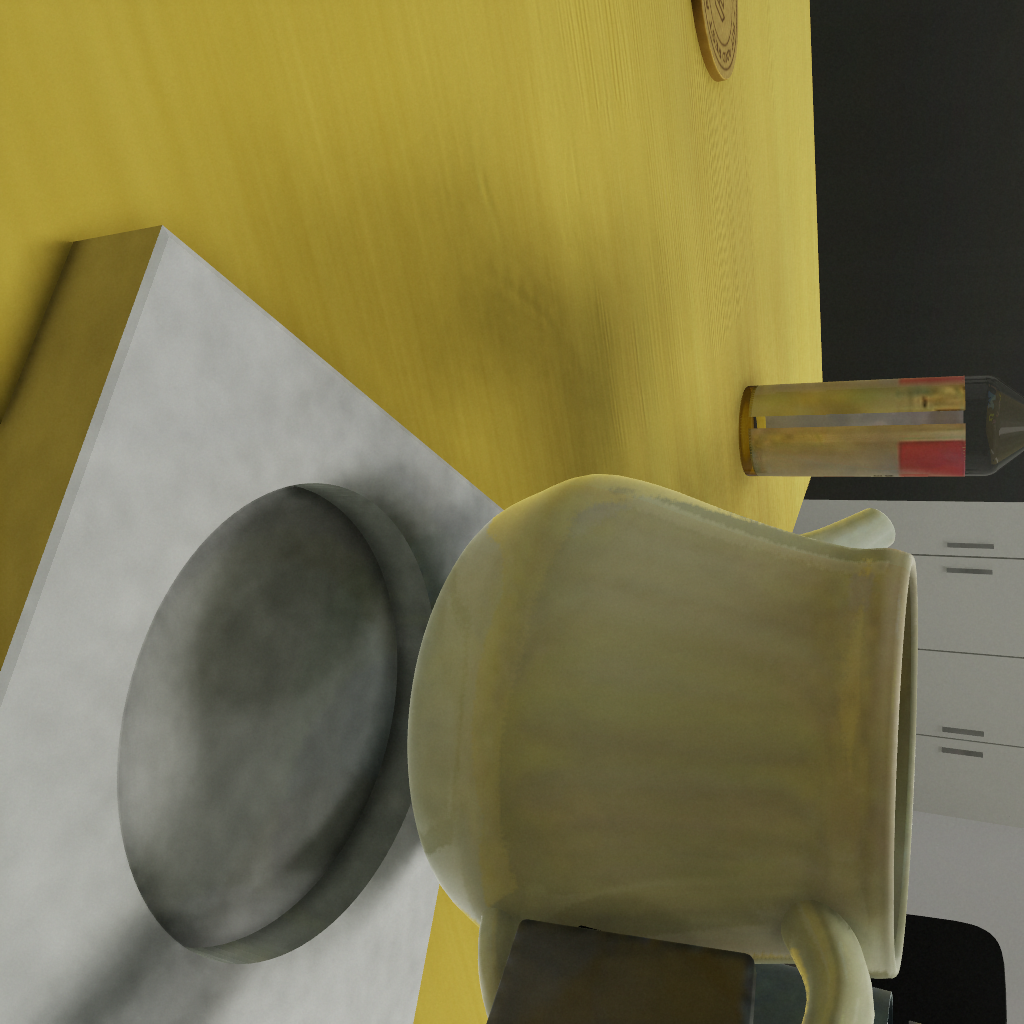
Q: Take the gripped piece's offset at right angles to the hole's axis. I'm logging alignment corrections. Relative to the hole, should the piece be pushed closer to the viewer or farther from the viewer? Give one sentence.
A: It should be pushed closer to the viewer.

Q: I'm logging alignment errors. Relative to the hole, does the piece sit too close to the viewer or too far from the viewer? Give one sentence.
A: It sits too far from the viewer.

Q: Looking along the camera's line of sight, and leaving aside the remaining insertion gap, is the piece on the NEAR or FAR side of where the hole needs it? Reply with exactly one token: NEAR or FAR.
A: FAR

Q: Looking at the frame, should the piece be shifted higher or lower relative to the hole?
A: Lower
